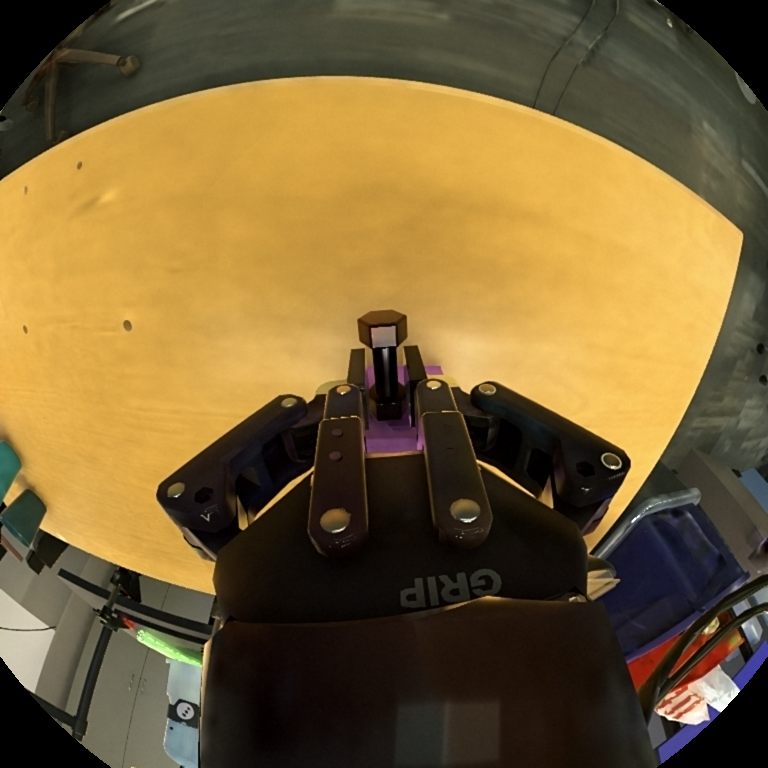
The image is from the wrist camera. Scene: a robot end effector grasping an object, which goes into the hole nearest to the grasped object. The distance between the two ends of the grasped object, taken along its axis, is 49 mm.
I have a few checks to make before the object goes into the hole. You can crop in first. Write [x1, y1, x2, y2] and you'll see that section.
[290, 270, 470, 450]
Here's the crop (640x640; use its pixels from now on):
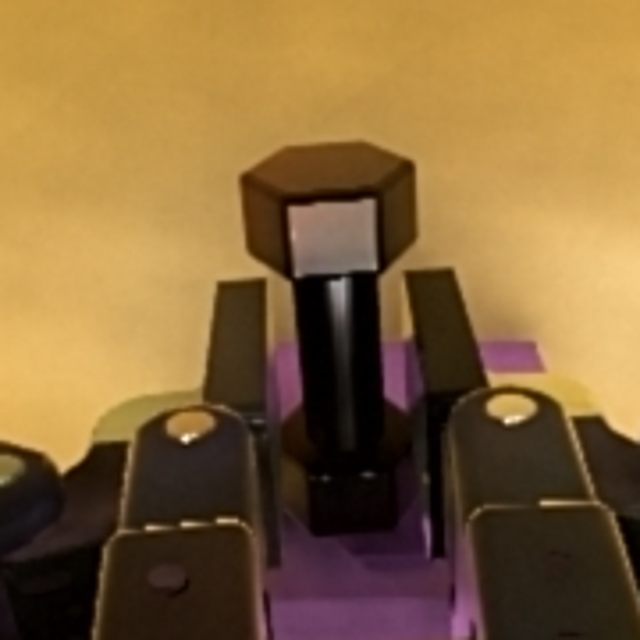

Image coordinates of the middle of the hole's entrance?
(412, 516)

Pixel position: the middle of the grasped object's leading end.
(350, 499)

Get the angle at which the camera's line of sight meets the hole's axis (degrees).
55°

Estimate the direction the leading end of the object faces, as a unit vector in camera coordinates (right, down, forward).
[0.06, 0.85, 0.52]

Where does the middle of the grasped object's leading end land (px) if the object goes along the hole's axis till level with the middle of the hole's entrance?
(350, 508)

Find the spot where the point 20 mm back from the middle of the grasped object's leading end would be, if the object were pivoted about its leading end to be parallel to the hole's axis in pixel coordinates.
(353, 373)

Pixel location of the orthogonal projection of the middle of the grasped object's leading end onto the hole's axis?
(413, 507)

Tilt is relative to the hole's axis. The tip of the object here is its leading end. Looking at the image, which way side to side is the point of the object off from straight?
Right

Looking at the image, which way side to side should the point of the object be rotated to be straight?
Left

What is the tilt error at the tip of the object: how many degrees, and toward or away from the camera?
2° away from the camera
